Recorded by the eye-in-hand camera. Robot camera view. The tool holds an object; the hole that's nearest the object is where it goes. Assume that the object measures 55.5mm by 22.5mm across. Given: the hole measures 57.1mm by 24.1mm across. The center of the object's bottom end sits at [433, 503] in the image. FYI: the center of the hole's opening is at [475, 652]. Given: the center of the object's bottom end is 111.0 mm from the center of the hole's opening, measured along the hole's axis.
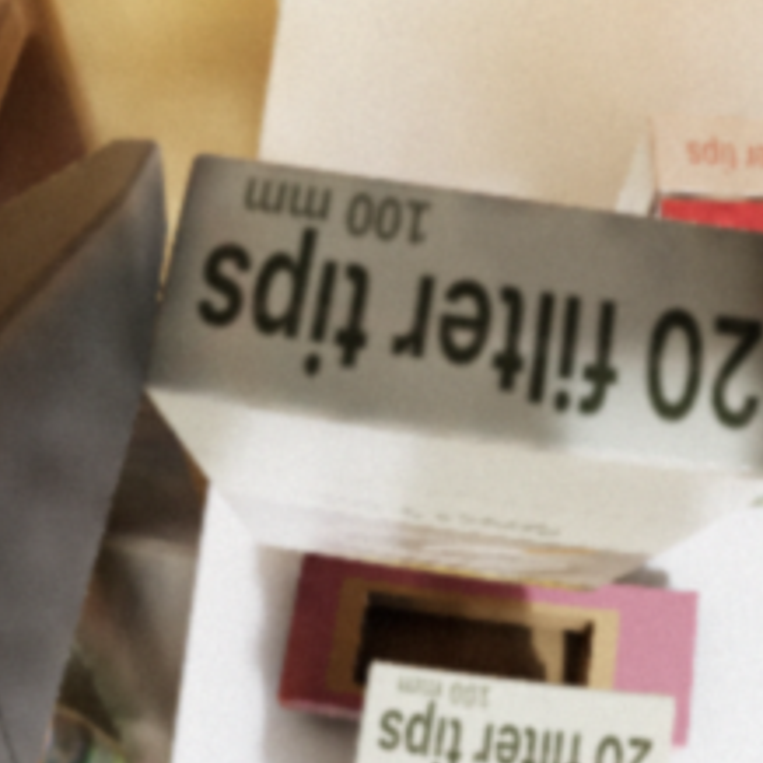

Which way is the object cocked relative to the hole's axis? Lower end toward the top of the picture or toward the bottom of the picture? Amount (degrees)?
up, 8°
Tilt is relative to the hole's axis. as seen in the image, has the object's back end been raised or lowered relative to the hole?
it's been lowered.
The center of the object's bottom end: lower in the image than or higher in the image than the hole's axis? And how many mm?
higher, 4.7 mm
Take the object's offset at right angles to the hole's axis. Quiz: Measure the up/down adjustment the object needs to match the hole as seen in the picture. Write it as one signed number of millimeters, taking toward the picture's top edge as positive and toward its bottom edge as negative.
-4.7 mm
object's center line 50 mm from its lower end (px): [451, 438]
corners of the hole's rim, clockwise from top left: [366, 589], [594, 618], [585, 712], [350, 683]
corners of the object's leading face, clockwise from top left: [277, 410], [610, 459], [594, 593], [251, 542]
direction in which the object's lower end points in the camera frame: [0.03, 0.45, 0.89]
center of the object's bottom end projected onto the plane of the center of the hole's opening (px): [403, 635]
